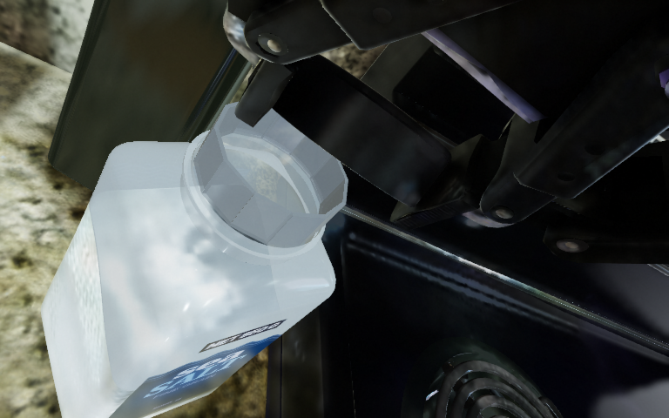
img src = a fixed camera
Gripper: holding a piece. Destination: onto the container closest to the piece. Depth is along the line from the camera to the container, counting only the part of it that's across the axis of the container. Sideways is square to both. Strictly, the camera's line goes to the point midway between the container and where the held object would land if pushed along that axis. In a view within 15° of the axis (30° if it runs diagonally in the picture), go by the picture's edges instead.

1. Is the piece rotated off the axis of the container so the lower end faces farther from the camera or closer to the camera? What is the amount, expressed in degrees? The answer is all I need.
28° closer
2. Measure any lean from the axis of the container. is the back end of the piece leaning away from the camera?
yes
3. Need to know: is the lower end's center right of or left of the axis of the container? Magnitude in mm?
12.9 mm right
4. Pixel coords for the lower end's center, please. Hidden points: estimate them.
(341, 155)
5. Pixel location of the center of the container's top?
(287, 155)
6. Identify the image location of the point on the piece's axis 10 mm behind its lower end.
(360, 128)
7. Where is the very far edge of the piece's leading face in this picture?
(344, 151)
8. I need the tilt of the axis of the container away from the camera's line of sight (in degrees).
55
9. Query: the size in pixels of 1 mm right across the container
3.1
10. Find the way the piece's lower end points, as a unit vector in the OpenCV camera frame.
[-0.58, 0.80, 0.16]
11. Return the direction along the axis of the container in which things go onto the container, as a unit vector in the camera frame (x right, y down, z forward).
[-0.57, 0.57, 0.59]
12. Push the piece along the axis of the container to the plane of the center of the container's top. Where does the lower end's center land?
(318, 180)
